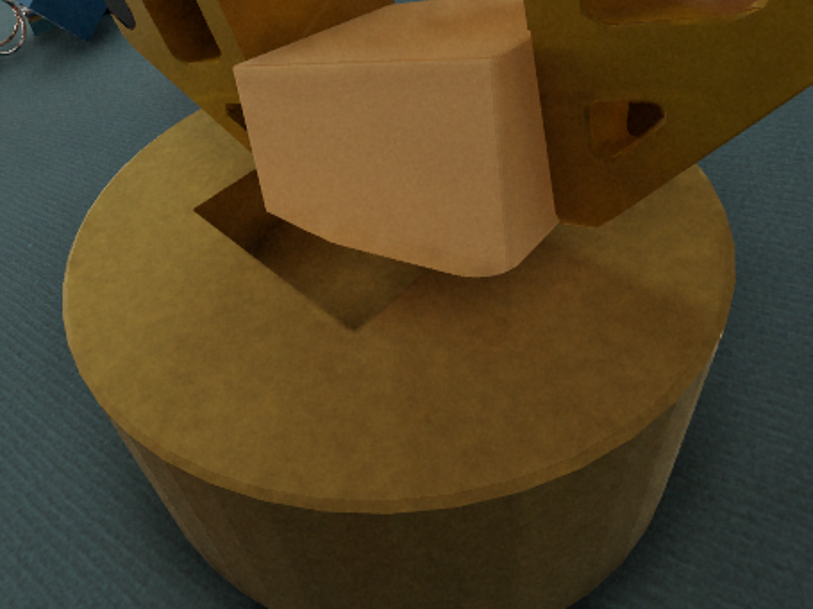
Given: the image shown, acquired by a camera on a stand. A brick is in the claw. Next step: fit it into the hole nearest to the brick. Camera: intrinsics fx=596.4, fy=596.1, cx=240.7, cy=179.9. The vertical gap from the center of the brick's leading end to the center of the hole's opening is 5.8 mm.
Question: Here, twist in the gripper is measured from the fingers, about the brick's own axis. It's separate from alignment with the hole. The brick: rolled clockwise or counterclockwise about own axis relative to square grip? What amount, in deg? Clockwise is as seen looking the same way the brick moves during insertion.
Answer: 0°

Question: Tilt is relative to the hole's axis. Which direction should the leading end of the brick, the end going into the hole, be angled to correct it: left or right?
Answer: left

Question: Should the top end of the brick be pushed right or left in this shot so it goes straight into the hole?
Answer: Right.

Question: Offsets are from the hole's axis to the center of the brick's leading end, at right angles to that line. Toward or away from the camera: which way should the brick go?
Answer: Away from the camera

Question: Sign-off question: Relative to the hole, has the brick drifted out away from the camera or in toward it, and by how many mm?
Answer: In toward the camera, 12 mm

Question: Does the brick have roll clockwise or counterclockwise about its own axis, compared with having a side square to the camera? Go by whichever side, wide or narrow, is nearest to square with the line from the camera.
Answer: Clockwise

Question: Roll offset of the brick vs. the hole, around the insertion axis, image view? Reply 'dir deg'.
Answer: ccw 9

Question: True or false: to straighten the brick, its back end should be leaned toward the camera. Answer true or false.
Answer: true

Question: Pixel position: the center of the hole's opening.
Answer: (351, 195)

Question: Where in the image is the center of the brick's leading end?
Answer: (447, 212)

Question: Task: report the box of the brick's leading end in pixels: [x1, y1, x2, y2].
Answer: [298, 161, 607, 294]

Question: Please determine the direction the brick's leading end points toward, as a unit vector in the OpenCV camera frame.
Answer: [0.22, 0.91, 0.35]

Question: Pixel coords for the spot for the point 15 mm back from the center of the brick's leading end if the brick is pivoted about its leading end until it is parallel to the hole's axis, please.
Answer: (444, 112)

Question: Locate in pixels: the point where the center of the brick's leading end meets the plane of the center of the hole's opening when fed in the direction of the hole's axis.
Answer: (449, 244)
